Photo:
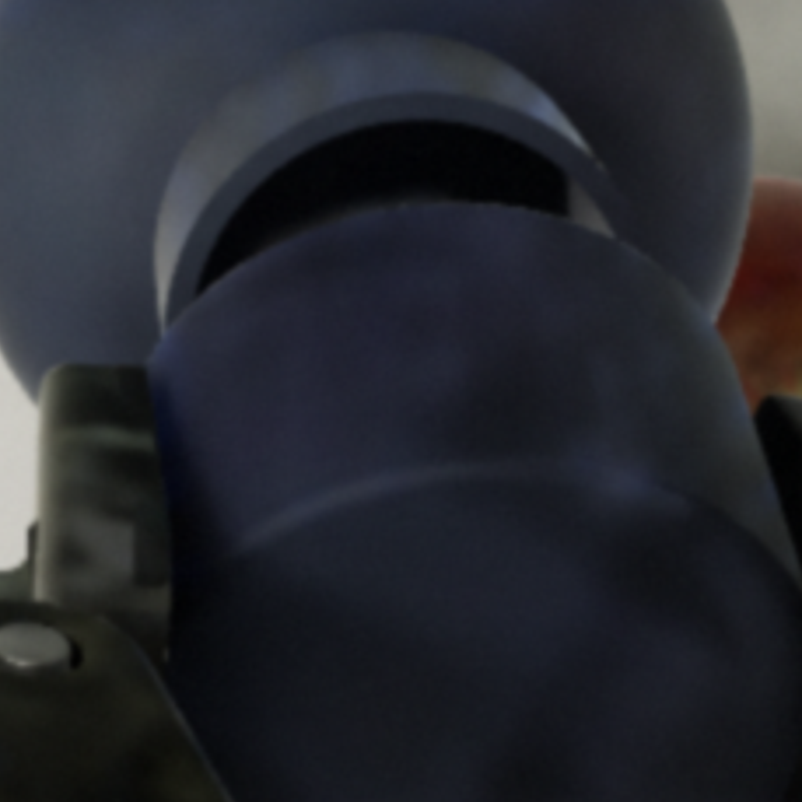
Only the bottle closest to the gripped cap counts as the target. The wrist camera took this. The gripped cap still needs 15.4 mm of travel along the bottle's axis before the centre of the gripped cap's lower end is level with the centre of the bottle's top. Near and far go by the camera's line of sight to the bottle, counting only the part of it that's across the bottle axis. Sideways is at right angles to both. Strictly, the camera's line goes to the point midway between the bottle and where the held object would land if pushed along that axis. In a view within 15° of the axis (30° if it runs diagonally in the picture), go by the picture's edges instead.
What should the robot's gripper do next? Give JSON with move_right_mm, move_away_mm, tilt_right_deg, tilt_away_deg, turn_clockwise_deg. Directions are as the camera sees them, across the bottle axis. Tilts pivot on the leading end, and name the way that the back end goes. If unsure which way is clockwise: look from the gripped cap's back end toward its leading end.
{"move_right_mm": 1.9, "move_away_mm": -3.0, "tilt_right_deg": 7, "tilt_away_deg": -16, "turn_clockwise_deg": 0}
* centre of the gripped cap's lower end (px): (425, 454)
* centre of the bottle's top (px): (409, 334)
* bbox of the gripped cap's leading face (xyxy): [117, 194, 740, 677]
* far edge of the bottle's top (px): (489, 546)
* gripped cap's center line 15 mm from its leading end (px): (449, 601)
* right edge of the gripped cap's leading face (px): (735, 367)
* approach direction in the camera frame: [0.03, -0.36, 0.93]
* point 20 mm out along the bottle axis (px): (447, 429)
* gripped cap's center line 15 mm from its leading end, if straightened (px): (456, 539)
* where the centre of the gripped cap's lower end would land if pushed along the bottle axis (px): (398, 379)
